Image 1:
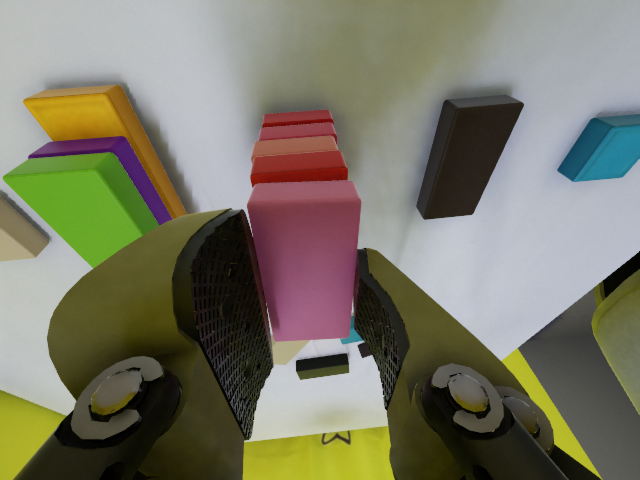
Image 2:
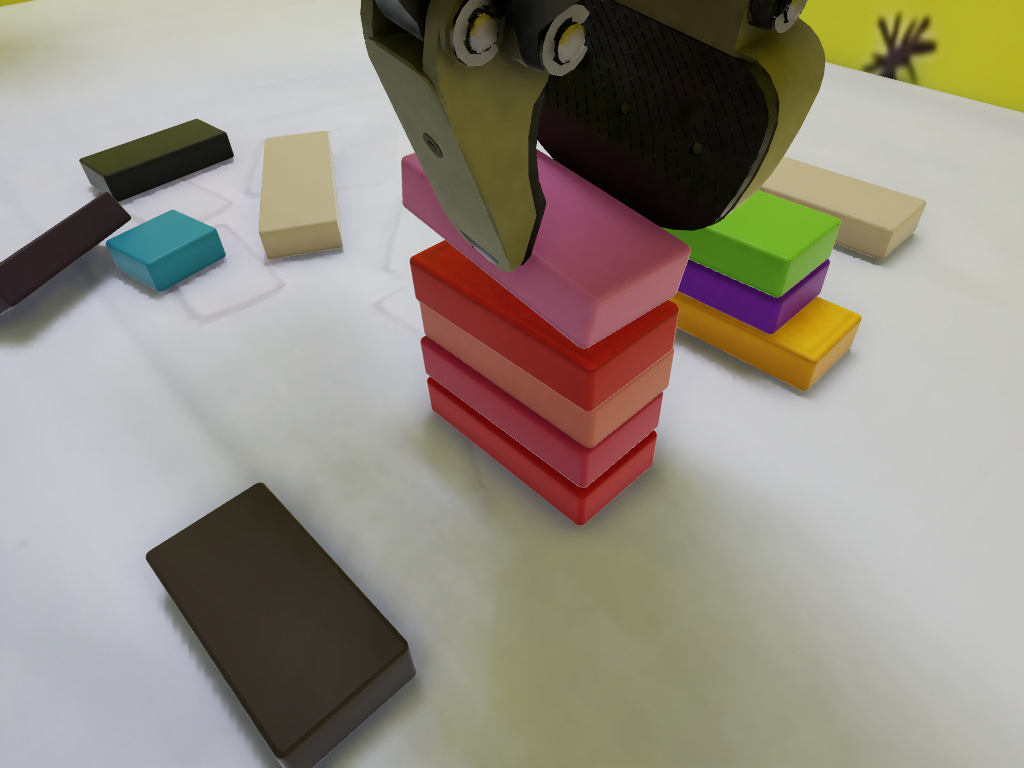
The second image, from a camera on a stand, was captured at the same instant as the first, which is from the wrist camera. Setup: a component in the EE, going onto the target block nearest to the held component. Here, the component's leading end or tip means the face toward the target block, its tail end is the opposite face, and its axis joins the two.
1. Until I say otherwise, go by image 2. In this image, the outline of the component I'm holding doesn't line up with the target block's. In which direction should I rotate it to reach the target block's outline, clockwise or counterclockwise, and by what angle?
Counterclockwise, 1.8°.
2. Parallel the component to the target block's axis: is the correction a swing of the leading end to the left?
no
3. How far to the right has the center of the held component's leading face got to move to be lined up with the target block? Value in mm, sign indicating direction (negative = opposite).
+0.5
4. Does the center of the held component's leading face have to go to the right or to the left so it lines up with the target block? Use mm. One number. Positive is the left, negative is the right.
-0.5
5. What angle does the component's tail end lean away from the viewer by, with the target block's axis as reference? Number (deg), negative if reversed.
-4.3
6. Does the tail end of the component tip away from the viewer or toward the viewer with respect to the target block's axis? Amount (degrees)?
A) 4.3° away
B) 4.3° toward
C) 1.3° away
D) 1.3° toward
B
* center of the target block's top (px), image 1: [306, 243]
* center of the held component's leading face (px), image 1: [308, 260]
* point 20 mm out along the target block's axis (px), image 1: [310, 287]
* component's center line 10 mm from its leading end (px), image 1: [308, 280]
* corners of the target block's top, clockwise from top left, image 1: [247, 175], [349, 166], [343, 286], [277, 293]
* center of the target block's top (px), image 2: [536, 279]
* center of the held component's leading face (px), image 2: [532, 249]
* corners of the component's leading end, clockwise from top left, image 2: [399, 206], [495, 170], [678, 296], [582, 353]
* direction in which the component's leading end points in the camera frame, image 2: [-0.09, 0.68, 0.73]
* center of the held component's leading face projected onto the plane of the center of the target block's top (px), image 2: [533, 278]
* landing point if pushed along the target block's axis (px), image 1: [306, 244]
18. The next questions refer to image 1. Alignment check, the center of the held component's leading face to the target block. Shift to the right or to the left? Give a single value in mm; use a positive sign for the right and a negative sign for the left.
-0.2
